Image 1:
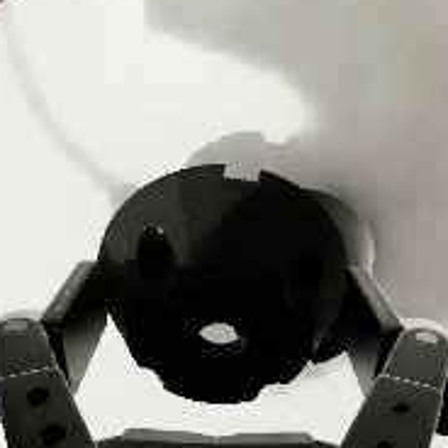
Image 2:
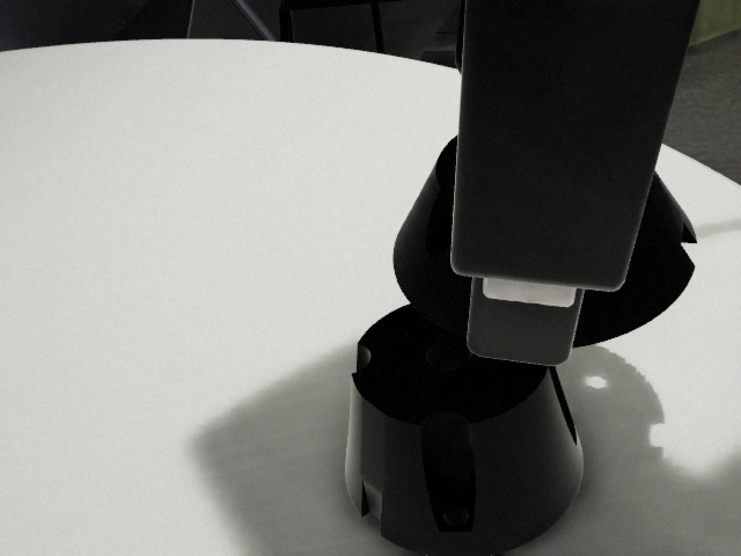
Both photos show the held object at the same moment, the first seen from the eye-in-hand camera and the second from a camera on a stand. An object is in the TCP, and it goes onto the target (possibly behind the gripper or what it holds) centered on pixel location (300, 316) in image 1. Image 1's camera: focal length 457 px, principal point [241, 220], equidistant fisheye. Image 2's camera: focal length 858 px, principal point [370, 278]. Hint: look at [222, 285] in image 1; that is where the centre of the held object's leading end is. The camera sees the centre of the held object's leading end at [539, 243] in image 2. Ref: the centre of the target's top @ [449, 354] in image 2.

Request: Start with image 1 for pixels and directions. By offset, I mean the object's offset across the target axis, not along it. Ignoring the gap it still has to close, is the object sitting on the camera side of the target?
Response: Yes

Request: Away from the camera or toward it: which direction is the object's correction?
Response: Away from the camera.

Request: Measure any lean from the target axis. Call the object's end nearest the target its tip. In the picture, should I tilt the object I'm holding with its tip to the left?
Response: No

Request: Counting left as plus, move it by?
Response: -25 mm

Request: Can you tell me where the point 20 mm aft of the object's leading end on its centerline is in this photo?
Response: [220, 330]

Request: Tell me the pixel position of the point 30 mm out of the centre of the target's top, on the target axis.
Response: [303, 380]

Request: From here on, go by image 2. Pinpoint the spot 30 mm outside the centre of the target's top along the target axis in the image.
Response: [436, 252]

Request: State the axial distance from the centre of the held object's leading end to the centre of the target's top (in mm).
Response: 15 mm

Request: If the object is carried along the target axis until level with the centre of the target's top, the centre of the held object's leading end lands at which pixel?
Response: [541, 291]

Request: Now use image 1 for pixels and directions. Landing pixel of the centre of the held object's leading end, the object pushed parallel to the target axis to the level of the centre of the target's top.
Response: [227, 258]
